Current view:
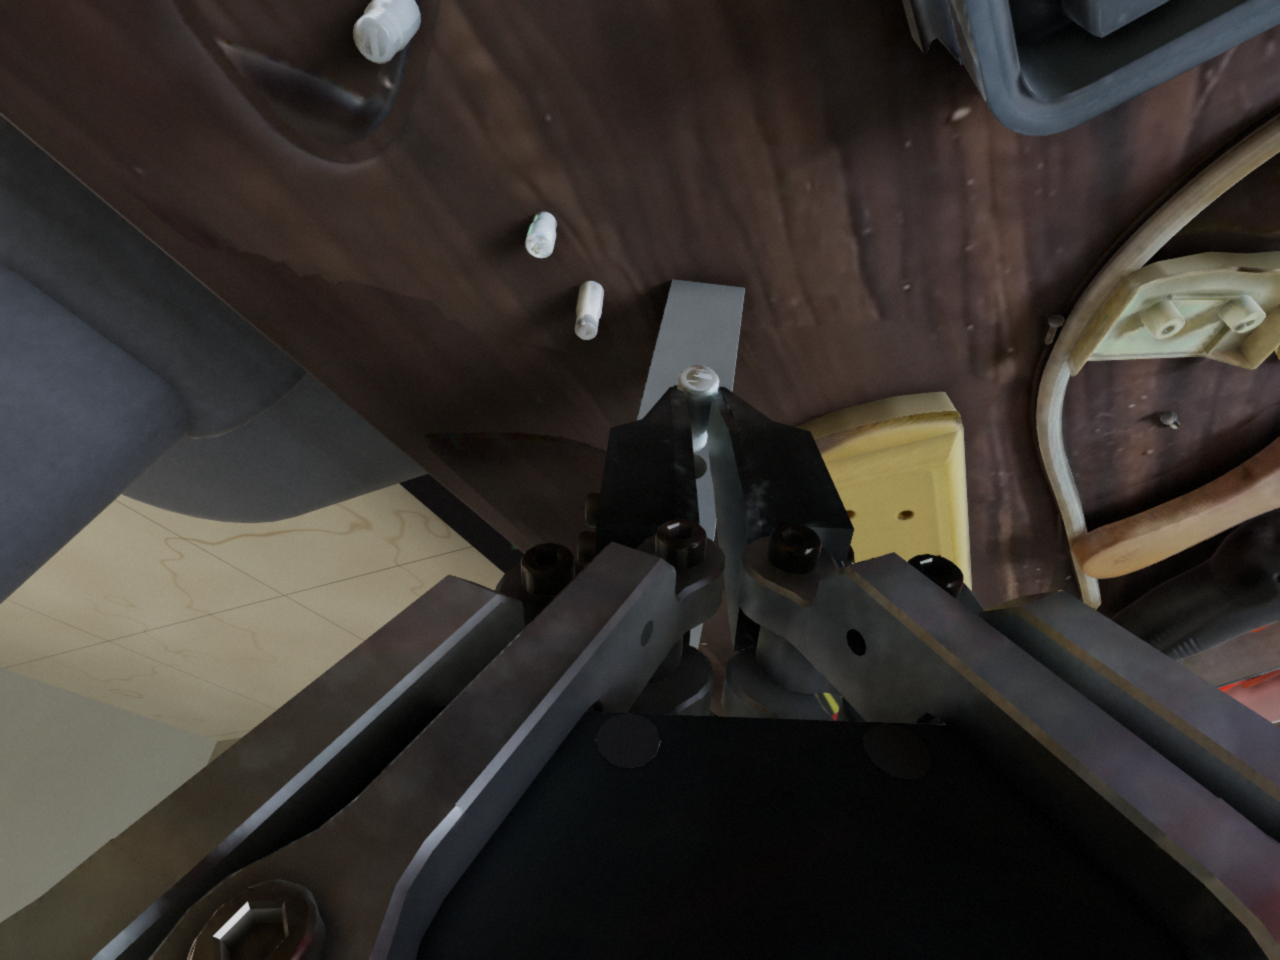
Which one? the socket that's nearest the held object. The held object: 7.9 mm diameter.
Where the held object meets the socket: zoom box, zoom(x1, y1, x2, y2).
zoom(500, 320, 820, 640)
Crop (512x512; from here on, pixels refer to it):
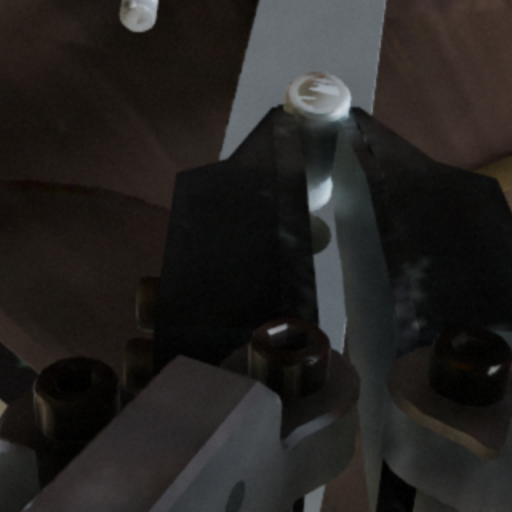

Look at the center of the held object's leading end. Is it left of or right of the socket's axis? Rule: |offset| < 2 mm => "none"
none

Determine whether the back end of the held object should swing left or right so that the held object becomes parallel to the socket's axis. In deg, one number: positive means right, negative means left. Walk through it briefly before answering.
Leading end at [305, 193]
10 mm back along its center line: [311, 144]
If it were straight, that would be at [311, 140]
The difference has a component of 0.5 px right
At about 7.86 px/mm, that's 0.5 / 7.86 = 0.1 mm
Its back end leans asin(0.1 / 10) = 1° that way, so its leading end points left
So: -1

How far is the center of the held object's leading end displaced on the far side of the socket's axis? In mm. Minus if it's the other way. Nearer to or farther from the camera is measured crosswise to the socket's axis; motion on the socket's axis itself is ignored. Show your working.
Leading end at [305, 193], socket at [302, 234]
Gap along the axis ≈ 19.7 mm
Pushed straight in, it lands at [295, 283]
Its miss has a component of 49.4 px closer to the camera
Scale that way ≈ 5.04 px/mm
Offset = 49.4 / 5.04 = 9.8 mm
So: -9.8

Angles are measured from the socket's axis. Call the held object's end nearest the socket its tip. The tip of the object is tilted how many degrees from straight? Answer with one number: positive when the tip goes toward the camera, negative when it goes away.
-4°

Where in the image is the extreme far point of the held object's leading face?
[308, 174]

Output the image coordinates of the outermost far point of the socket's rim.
[304, 212]

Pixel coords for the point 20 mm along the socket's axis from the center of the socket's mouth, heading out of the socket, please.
[313, 142]

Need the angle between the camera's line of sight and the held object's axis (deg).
39°

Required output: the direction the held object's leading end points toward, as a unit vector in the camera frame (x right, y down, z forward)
[-0.01, 0.58, 0.82]

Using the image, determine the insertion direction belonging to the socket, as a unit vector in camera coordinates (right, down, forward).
[-0.02, 0.63, 0.77]

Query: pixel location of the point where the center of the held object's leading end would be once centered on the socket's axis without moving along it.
[313, 143]

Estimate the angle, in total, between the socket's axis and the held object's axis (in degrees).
4°
